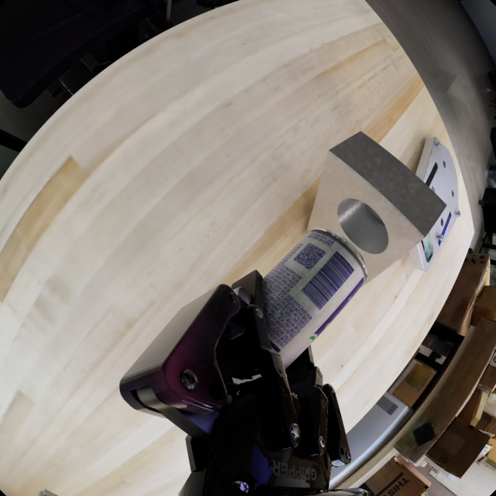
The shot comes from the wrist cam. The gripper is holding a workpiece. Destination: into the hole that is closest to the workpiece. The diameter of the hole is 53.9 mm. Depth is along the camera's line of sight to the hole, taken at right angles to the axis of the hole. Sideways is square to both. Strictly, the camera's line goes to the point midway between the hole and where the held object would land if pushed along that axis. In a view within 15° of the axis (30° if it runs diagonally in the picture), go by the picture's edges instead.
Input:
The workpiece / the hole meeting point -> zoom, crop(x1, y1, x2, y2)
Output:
crop(210, 130, 440, 360)
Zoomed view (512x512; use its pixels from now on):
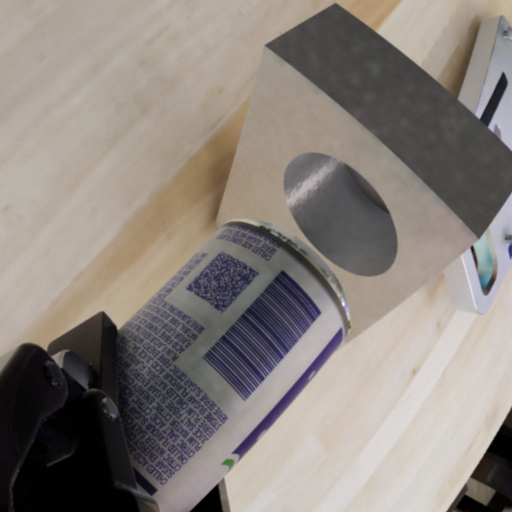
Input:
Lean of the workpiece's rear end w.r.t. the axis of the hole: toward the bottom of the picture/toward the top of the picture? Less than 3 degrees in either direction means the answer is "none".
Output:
down
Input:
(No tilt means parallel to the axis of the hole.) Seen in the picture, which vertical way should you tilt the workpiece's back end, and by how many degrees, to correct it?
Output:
Up, 6°
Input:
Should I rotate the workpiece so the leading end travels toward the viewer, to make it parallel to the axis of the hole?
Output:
no
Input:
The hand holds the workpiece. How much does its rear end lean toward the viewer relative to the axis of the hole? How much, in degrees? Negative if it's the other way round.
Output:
-4
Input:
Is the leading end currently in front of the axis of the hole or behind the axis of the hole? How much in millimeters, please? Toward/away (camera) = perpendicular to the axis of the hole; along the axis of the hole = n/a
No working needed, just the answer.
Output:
in front, 12.0 mm
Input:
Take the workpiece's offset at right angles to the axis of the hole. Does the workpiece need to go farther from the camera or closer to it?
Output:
Farther from the camera, by 12.0 mm.
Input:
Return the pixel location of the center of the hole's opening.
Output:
[337, 217]
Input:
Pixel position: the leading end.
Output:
[292, 272]
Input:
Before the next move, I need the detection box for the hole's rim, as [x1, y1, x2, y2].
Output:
[283, 152, 397, 276]
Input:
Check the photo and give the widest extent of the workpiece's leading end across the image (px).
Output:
143 px
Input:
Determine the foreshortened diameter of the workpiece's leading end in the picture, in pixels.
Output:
59 px
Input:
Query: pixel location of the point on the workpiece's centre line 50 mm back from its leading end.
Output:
[185, 387]
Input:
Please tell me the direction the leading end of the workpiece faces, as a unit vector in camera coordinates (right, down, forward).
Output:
[0.72, -0.68, 0.15]
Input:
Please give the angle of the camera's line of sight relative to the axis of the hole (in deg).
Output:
55 degrees
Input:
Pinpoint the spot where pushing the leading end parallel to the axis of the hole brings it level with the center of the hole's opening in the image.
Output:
[358, 210]
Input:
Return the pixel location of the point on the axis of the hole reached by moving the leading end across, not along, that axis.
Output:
[273, 275]
